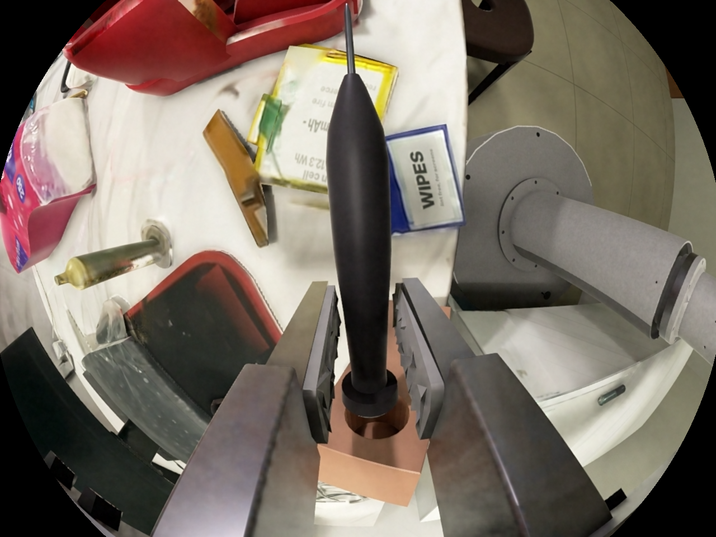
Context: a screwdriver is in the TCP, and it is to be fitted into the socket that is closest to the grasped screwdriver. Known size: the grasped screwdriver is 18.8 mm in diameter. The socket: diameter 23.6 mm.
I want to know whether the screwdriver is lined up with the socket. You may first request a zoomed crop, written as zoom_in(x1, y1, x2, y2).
zoom_in(210, 217, 530, 537)
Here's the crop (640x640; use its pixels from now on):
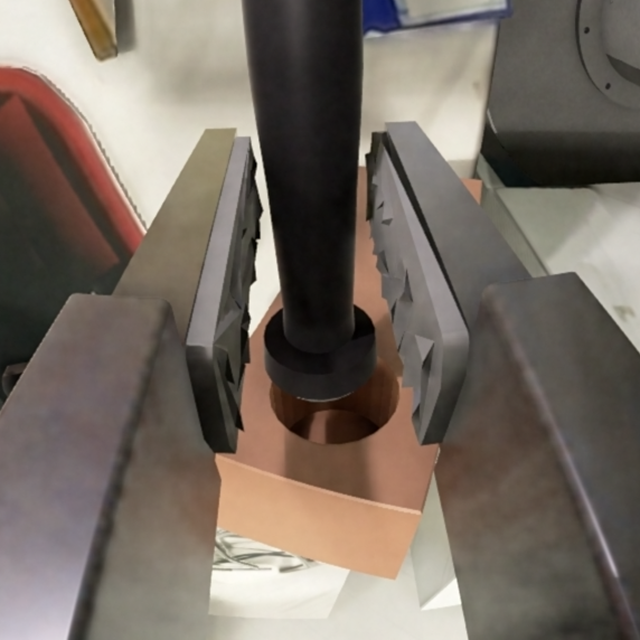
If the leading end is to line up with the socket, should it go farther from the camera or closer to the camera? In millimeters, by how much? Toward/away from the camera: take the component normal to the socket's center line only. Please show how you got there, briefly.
Leading end at (321, 365), socket at (334, 390)
Gap along the axis ≈ 8.6 mm
Pushed straight in, it lands at (321, 394)
Its miss has a component of 3.1 px closer to the camera
Scale that way ≈ 4.22 px/mm
Offset = 3.1 / 4.22 = 0.7 mm
Final answer: farther, 0.7 mm
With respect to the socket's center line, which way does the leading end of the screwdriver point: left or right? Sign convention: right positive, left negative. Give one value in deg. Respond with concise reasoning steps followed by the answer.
Leading end at (321, 365)
50 mm back along its center line: (305, 82)
If it were straight, that would be at (311, 85)
The difference has a component of 6.0 px left
At about 8.33 px/mm, that's 6.0 / 8.33 = 0.7 mm
Its rear end leans asin(0.7 / 50) = 1° that way, so its leading end points right
Final answer: 1
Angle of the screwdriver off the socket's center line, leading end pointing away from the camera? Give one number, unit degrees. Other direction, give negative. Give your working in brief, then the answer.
If it were straight, the screwdriver would be seen about 39° from end-on
It's seen about 41° from end-on
Its rear end leans 41 - 39 = 2° farther from the camera, so its leading end points closer to the camera
Final answer: -2
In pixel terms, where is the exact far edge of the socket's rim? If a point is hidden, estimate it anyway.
(333, 344)
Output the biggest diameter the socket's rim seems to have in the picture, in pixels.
131 px
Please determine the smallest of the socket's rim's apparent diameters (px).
100 px
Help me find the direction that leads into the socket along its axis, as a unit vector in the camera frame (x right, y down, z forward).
[0.05, 0.93, 0.36]
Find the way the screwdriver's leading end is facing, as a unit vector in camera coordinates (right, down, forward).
[0.06, 0.94, 0.33]
